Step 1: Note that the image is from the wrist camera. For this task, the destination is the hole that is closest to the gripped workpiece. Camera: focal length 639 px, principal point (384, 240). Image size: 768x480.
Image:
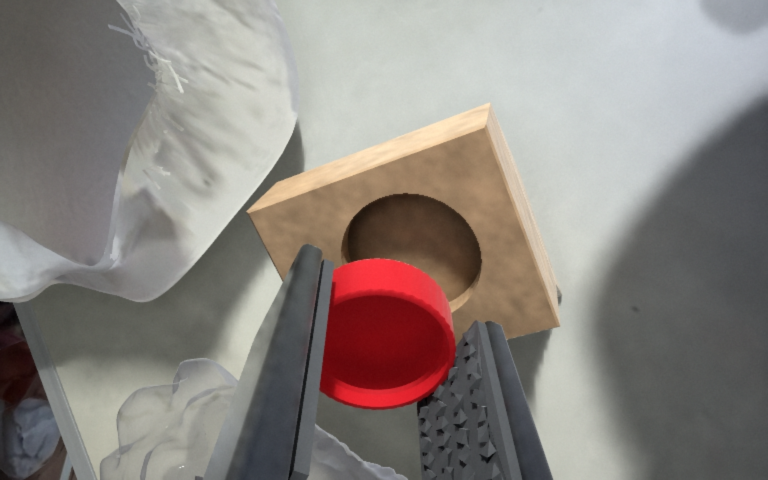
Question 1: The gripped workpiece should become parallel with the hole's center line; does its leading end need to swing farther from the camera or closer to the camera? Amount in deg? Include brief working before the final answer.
Leading end at (377, 317)
10 mm back along its center line: (377, 349)
If it were straight, that would be at (367, 343)
The difference has a component of 2.2 px farther from the camera
At about 4.25 px/mm, that's 2.2 / 4.25 = 0.5 mm
Its rear end leans asin(0.5 / 10) = 3° that way, so its leading end points closer to the camera
Answer: Farther, 3 deg
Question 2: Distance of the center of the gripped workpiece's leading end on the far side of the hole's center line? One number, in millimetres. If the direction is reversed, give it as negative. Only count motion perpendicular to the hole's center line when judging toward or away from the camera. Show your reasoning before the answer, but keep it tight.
Leading end at (377, 317), hole at (409, 260)
Gap along the axis ≈ 31.7 mm
Pushed straight in, it lands at (402, 252)
Its miss has a component of 4.9 px closer to the camera
Scale that way ≈ 3.53 px/mm
Offset = 4.9 / 3.53 = 1.4 mm
Answer: -1.4
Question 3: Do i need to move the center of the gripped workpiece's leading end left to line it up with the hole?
No
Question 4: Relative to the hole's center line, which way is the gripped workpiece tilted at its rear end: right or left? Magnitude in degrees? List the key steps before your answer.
Leading end at (377, 317)
10 mm back along its center line: (377, 349)
If it were straight, that would be at (367, 343)
The difference has a component of 11.2 px right
At about 5.18 px/mm, that's 11.2 / 5.18 = 2.2 mm
Its rear end leans asin(2.2 / 10) = 13° that way, so its leading end points left
Answer: Right, 13 deg
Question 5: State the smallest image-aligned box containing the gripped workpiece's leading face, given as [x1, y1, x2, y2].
[304, 255, 450, 372]
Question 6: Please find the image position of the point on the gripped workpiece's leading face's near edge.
(400, 258)
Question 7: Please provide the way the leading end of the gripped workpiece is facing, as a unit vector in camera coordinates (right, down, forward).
[0.00, -0.51, 0.86]
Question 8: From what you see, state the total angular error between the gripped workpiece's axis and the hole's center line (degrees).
13 deg
